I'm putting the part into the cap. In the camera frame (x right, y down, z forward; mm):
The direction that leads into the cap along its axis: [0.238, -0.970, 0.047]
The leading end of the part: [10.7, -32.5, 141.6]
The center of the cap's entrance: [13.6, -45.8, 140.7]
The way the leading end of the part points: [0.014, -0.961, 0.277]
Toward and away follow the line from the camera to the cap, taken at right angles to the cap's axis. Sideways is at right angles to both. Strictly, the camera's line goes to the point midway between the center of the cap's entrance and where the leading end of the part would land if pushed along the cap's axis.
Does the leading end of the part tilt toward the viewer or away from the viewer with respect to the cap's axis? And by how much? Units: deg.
Away, 14°
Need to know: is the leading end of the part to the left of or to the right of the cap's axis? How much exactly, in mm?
Right, 0.3 mm
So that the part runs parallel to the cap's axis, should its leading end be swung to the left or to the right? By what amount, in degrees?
Right, 13°
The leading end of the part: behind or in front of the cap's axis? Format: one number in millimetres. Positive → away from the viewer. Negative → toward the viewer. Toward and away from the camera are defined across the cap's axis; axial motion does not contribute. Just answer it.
1.5
